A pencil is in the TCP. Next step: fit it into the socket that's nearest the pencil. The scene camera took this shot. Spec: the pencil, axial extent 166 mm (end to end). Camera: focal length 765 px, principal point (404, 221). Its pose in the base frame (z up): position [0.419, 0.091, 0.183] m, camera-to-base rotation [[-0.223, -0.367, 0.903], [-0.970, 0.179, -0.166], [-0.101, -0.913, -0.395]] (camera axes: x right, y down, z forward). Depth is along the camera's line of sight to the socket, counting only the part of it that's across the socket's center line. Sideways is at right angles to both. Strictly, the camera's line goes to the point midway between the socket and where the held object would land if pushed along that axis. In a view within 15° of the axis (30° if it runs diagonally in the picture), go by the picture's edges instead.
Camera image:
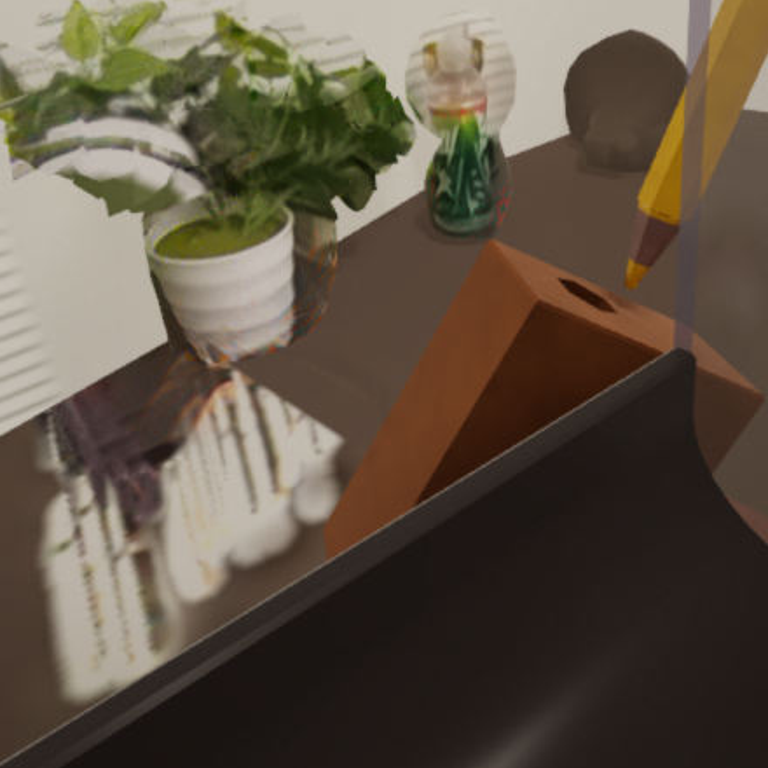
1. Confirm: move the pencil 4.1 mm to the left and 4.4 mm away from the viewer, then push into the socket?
No. That move goes the wrong way. Swing the pencil's tail end 7.7° to the right and 6.6° away from the viewer, pivoting on its leading end. Move the pencil 4.1 mm to the left and 4.4 mm toward the viewer. Then push it straight in.

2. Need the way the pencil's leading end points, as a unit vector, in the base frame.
[0.01, 0.41, -0.91]

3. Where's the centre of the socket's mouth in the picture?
(587, 295)

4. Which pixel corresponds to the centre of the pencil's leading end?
(628, 287)

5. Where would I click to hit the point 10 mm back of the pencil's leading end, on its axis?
(657, 222)

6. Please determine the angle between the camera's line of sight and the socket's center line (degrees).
78.4

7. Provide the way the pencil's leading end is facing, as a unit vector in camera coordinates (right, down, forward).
[-0.30, 0.90, 0.30]

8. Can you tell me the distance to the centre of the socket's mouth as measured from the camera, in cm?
10.8 cm

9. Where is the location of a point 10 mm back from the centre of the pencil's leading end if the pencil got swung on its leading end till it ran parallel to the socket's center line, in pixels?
(667, 226)

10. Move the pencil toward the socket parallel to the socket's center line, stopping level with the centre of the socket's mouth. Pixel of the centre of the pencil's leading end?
(617, 306)
